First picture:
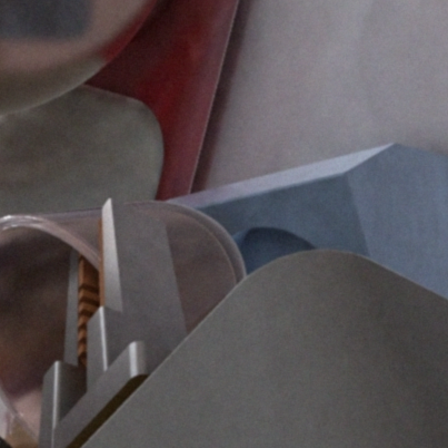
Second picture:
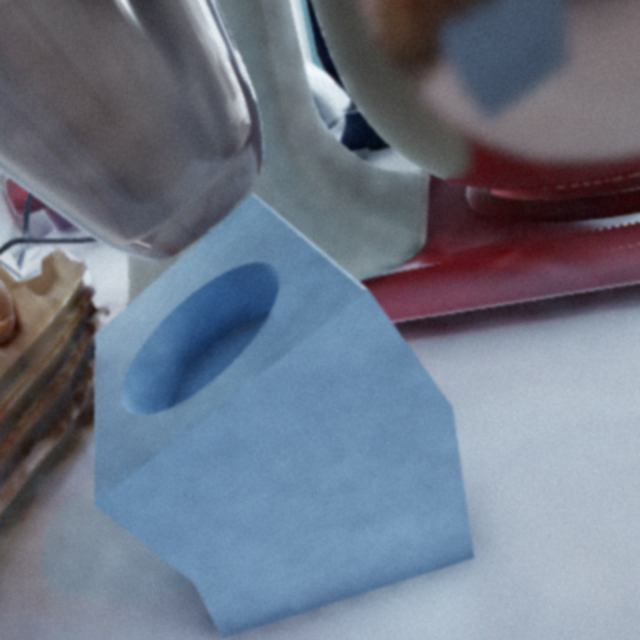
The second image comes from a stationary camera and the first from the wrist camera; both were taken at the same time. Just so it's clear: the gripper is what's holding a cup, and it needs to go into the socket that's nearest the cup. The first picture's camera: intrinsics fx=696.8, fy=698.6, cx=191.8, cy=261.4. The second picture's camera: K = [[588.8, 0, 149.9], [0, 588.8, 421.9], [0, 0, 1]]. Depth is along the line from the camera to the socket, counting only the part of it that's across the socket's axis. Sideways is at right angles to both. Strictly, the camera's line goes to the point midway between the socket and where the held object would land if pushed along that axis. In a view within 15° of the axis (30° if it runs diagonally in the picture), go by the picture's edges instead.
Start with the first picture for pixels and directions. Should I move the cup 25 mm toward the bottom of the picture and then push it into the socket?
Yes. It's already straight, so go ahead.
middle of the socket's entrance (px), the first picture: (276, 304)
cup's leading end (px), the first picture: (196, 267)
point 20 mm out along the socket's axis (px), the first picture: (245, 328)
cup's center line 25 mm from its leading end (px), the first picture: (145, 296)
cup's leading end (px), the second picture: (203, 209)
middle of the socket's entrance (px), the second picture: (194, 336)
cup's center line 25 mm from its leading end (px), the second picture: (140, 130)
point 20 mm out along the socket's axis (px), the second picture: (146, 285)
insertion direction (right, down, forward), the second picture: [0.67, 0.61, 0.43]
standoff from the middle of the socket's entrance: 22 mm
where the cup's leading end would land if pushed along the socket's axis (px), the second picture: (253, 269)
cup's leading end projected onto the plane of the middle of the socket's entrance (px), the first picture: (234, 244)
